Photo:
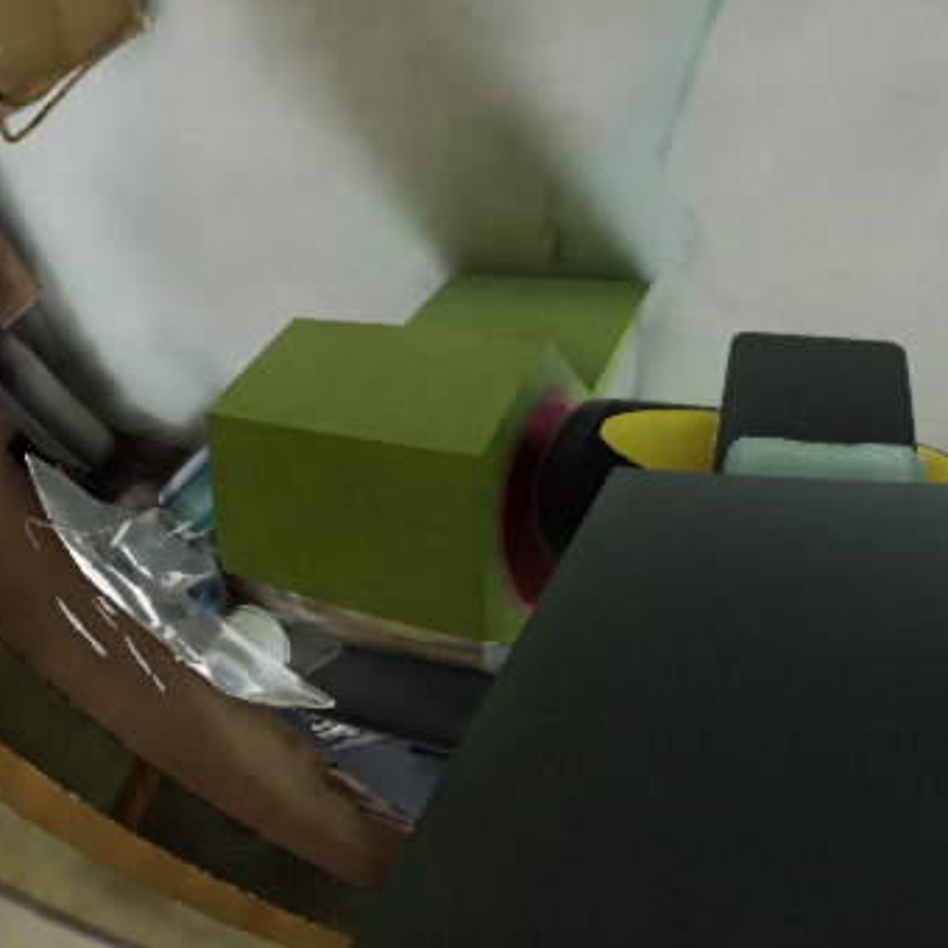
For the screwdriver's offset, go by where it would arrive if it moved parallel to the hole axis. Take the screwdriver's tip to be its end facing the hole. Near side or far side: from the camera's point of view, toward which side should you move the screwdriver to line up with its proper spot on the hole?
Far side
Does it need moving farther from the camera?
Yes.
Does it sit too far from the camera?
No.
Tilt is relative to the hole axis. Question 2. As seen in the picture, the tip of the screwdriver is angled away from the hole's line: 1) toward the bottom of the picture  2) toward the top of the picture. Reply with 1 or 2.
2
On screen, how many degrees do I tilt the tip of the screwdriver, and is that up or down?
7°, down
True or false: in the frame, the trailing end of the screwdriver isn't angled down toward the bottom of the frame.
False
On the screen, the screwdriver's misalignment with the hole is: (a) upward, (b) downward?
(a) upward
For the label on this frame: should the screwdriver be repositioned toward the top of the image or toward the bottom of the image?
Bottom
